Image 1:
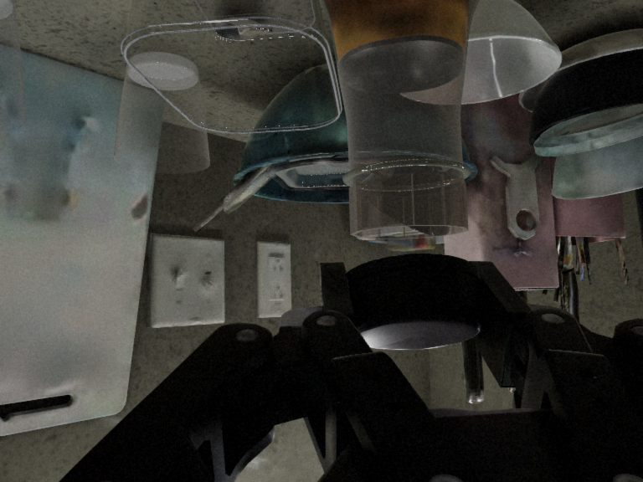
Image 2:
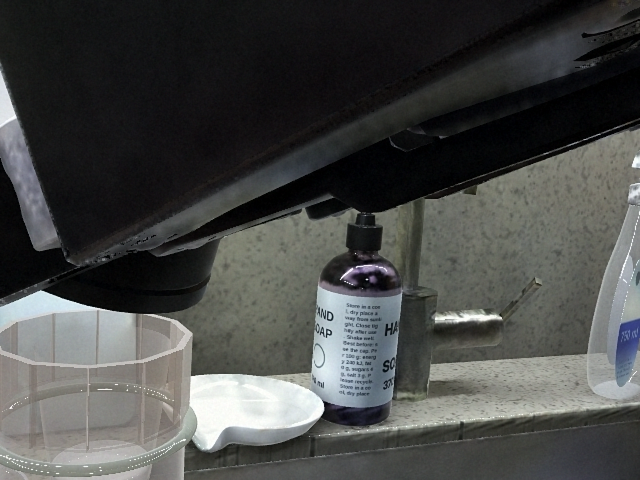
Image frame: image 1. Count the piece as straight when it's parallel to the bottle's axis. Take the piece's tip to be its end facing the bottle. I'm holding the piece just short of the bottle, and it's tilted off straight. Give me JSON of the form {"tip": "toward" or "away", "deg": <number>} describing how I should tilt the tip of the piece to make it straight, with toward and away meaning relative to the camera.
{"tip": "toward", "deg": 18}
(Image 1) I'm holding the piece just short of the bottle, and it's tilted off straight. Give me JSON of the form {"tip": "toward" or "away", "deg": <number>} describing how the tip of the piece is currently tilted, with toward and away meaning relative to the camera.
{"tip": "away", "deg": 18}
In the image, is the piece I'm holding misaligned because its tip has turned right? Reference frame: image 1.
No
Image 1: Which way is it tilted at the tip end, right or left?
left
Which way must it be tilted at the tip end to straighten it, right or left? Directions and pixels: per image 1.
right
